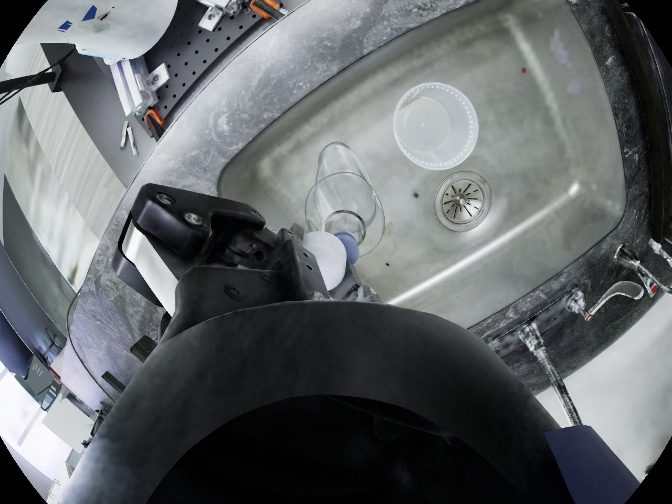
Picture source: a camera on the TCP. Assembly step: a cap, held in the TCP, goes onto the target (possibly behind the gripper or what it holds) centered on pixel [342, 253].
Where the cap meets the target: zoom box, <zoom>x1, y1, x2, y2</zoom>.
<zoom>250, 180, 390, 320</zoom>
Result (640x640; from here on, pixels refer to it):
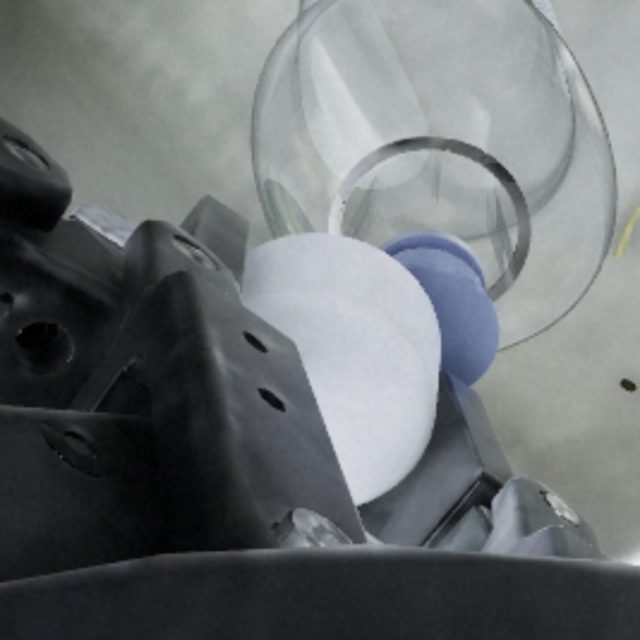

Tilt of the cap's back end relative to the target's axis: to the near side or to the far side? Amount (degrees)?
Near side, 1 degree

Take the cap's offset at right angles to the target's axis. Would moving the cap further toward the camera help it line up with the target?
Yes

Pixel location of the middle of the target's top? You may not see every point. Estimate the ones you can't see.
(422, 335)

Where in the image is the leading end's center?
(320, 342)

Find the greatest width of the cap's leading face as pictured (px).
239 px

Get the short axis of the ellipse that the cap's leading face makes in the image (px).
209 px

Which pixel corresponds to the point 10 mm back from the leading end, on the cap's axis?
(312, 380)

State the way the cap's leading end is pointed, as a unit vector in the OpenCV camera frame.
[0.06, -0.46, 0.89]

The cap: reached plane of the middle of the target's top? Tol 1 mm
Yes

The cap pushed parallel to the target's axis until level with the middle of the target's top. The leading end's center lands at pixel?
(321, 339)
